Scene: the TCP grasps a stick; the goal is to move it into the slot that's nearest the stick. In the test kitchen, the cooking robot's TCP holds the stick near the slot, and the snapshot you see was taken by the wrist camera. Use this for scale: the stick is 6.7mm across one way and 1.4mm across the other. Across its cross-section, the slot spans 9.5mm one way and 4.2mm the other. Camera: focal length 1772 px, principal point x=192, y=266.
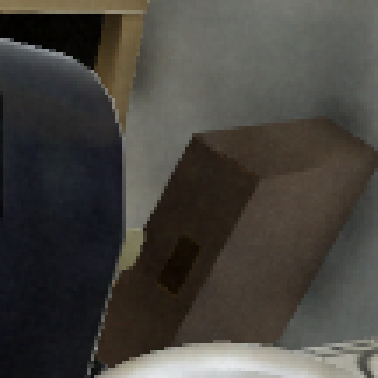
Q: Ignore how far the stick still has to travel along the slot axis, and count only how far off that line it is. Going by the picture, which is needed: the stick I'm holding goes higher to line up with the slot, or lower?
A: lower
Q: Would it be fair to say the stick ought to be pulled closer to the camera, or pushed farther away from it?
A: pulled
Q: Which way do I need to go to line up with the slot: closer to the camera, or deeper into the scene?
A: Closer to the camera.
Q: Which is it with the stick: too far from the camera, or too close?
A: Too far from the camera, 2.0 mm.
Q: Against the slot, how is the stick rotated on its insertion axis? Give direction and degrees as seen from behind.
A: Anticlockwise 10°
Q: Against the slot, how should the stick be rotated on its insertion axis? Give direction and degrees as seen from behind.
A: Clockwise 10°
